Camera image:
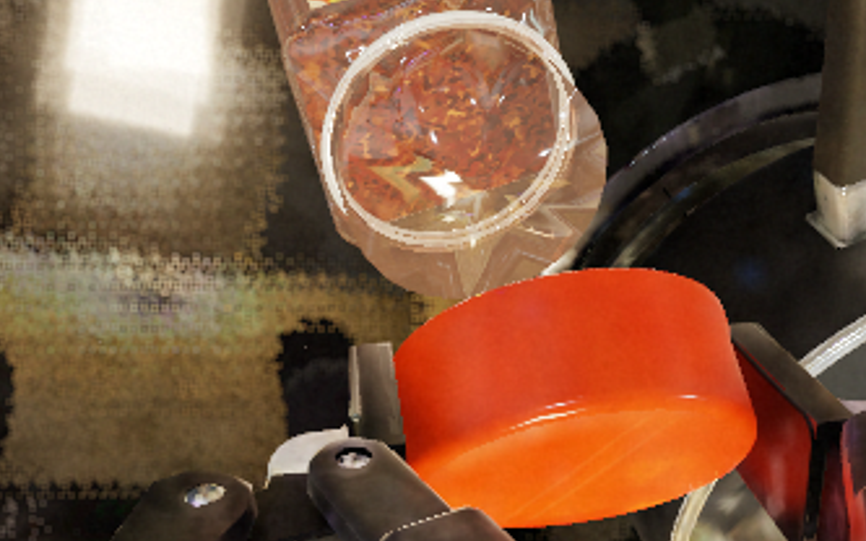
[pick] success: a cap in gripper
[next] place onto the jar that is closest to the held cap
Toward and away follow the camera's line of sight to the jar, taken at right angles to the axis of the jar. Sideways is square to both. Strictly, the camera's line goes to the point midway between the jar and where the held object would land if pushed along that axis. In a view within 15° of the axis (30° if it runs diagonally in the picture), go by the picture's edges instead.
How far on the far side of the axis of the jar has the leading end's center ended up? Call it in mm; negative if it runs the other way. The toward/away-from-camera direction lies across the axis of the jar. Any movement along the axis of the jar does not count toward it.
15
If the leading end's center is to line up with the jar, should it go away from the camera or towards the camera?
towards
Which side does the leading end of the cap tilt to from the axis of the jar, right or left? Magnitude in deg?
14.2° right
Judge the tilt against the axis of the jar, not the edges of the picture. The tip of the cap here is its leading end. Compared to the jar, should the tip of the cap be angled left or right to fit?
Left.
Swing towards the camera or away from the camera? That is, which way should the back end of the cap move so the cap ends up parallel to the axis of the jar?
towards
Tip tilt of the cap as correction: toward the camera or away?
As correction, the tip should be tilted 19.6° away from the camera.
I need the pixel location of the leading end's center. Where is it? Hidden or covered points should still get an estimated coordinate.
(553, 353)
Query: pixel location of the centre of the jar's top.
(479, 190)
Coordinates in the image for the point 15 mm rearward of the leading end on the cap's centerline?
(571, 436)
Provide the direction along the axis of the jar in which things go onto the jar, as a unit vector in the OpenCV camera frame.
[-0.19, -0.55, 0.81]
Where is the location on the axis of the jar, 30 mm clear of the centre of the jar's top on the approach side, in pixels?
(529, 279)
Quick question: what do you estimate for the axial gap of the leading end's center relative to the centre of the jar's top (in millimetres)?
32
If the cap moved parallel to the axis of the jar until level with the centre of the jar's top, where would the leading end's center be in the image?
(499, 251)
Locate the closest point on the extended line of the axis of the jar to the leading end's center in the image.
(533, 288)
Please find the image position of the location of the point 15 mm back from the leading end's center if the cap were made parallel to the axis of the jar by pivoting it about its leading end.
(585, 413)
